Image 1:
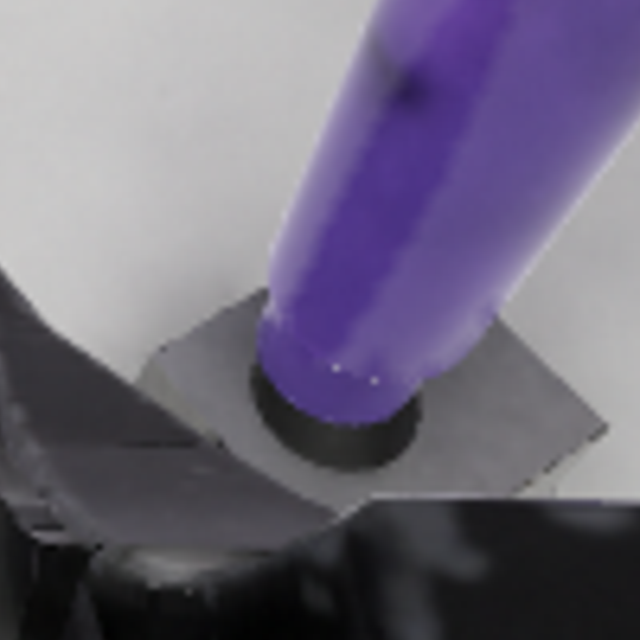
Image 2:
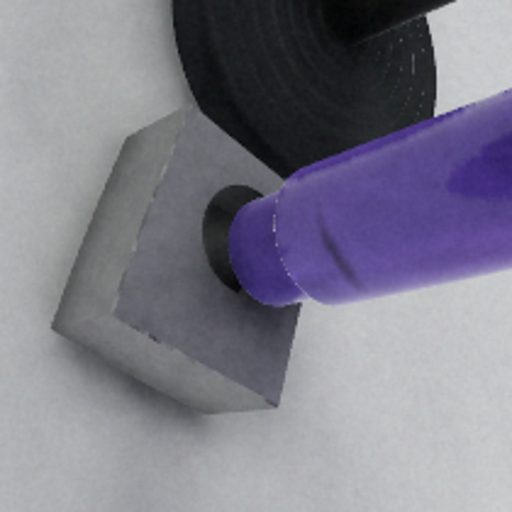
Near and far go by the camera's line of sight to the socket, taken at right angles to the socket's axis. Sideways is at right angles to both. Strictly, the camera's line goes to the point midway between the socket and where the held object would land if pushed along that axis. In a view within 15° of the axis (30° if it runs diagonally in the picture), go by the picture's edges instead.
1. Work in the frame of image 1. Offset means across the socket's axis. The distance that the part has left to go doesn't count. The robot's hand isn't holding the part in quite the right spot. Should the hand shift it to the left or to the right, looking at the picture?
It should shift it to the right.

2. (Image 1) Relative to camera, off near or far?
Far

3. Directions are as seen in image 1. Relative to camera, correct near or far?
Near
